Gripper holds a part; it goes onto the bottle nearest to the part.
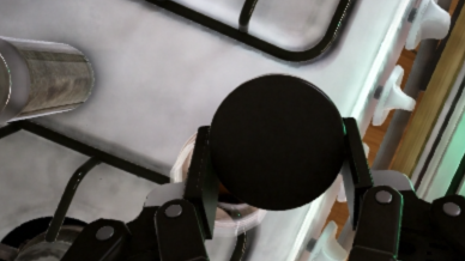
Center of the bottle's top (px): x=222, y=186
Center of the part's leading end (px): x=277, y=136
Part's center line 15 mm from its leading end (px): x=277, y=142
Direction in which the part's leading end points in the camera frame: [-0.06, -0.13, 0.99]
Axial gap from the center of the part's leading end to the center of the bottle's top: 6 mm
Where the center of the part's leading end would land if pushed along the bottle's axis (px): x=277, y=133
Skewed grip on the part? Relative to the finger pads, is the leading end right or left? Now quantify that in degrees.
Left, 2 degrees
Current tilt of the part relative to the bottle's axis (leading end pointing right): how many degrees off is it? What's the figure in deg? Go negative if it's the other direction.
-1
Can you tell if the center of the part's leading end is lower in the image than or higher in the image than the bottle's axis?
Higher
